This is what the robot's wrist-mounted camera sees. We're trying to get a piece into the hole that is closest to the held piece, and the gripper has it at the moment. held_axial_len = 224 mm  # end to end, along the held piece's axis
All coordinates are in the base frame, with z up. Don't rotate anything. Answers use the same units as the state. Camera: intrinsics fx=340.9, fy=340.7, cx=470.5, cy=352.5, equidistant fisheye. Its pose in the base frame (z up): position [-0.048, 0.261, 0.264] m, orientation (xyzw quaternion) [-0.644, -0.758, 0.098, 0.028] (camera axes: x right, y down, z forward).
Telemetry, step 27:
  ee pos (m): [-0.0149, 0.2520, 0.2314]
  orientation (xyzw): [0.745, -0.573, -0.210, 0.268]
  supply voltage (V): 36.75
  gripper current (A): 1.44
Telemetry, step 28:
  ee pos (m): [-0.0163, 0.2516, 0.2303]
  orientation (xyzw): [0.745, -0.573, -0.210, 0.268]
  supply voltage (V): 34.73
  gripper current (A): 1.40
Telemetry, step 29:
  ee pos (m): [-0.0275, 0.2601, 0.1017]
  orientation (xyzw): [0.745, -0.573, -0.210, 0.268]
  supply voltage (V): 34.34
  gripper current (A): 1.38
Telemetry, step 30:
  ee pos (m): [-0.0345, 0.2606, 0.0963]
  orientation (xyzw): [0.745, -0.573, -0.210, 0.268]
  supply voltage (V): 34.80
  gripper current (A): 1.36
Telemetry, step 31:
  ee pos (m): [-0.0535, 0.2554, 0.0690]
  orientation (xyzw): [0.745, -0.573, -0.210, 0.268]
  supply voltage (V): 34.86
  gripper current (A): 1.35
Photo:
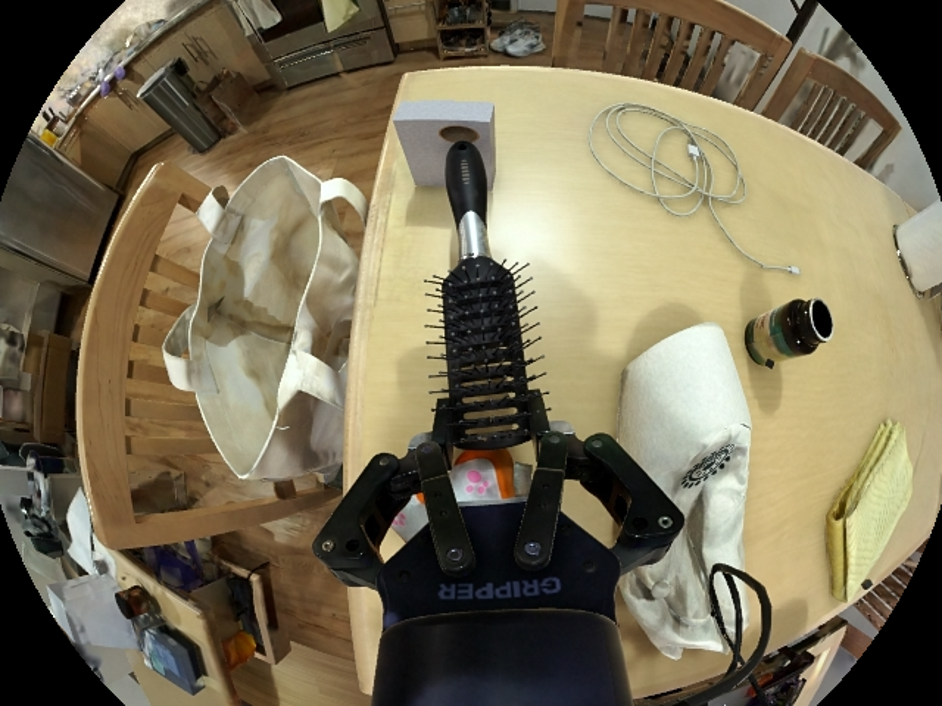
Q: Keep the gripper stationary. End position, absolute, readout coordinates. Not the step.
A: [-0.0535, 0.2554, 0.0690]
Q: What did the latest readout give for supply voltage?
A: 34.86 V
